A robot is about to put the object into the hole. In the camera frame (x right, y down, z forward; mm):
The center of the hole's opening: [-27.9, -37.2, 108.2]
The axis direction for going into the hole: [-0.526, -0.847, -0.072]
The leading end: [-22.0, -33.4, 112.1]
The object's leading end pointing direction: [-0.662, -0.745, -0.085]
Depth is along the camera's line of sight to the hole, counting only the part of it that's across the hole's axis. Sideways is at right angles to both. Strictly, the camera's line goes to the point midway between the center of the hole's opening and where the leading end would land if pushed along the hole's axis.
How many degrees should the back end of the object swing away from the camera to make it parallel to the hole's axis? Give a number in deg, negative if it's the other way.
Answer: -0.6
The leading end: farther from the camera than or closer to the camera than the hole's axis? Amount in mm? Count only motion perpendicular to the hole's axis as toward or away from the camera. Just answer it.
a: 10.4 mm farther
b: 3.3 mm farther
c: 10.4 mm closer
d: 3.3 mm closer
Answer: b
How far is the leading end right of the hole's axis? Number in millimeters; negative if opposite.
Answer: 3.1
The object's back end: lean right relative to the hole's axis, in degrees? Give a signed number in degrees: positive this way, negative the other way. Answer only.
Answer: 9.8
